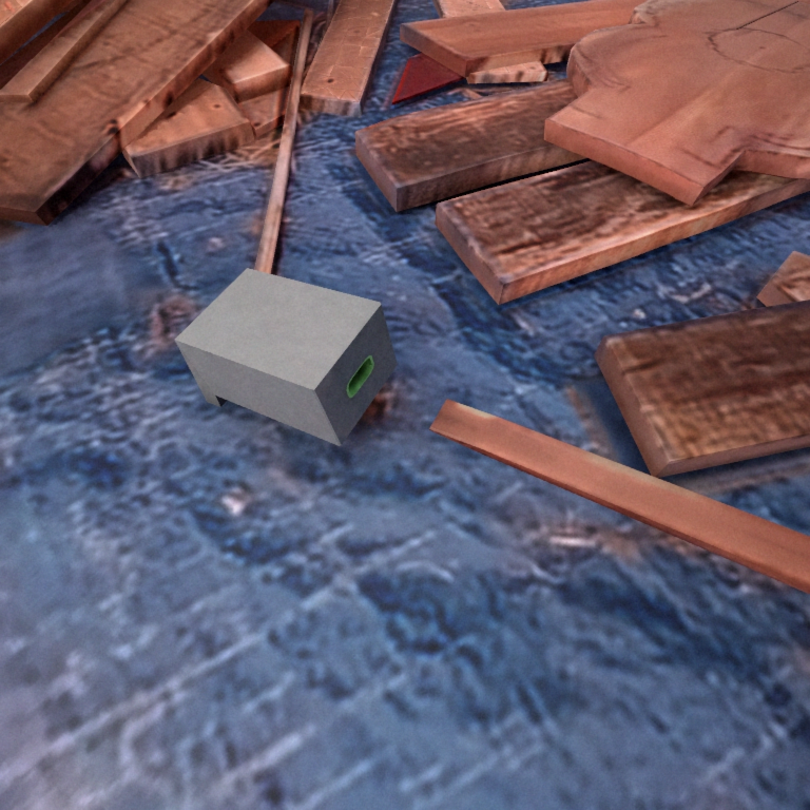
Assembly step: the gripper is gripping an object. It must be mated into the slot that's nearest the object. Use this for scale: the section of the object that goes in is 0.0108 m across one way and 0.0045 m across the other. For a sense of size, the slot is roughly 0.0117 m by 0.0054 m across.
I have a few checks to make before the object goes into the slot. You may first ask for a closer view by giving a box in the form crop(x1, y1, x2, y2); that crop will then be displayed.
crop(280, 270, 620, 610)
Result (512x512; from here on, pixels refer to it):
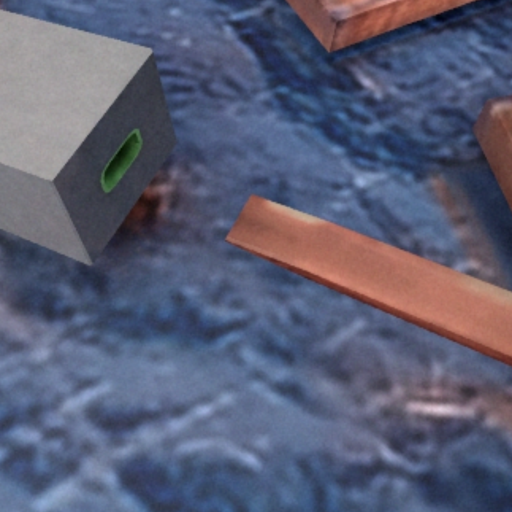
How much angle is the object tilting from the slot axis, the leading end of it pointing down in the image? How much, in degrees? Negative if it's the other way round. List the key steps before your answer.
Leading end at [238, 217]
30 mm back along its center line: [408, 288]
If it were straight, that would be at [411, 276]
The difference has a component of 12.6 px down in the image
At about 6.43 px/mm, that's 12.6 / 6.43 = 2.0 mm
Its rear end leans asin(2.0 / 30) = 4° that way, so its leading end points up in the image
=> -4
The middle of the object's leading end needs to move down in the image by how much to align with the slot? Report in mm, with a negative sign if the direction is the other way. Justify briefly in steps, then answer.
Leading end at [238, 217], slot at [121, 160]
Gap along the axis ≈ 26.4 mm
Pushed straight in, it lands at [111, 173]
Its miss has a component of 15.2 px down in the image
Scale that way ≈ 5.42 px/mm
Offset = 15.2 / 5.42 = 2.8 mm
=> -2.8
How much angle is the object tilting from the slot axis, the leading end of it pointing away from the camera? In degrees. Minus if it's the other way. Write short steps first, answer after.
If it were straight, the object would be seen about 69° from end-on
It's seen about 77° from end-on
Its rear end leans 77 - 69 = 8° away from the camera, so its leading end points toward the camera
=> -8
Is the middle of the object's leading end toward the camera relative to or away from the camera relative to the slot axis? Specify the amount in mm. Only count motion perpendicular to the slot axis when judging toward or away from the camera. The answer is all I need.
2.2 mm toward
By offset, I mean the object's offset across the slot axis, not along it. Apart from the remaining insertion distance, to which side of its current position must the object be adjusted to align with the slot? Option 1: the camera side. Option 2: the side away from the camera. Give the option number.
2
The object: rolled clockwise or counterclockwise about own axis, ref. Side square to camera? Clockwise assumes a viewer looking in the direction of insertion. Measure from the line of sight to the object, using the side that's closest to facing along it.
clockwise
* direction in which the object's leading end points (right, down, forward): [-0.88, -0.37, 0.29]
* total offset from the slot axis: 3.5 mm
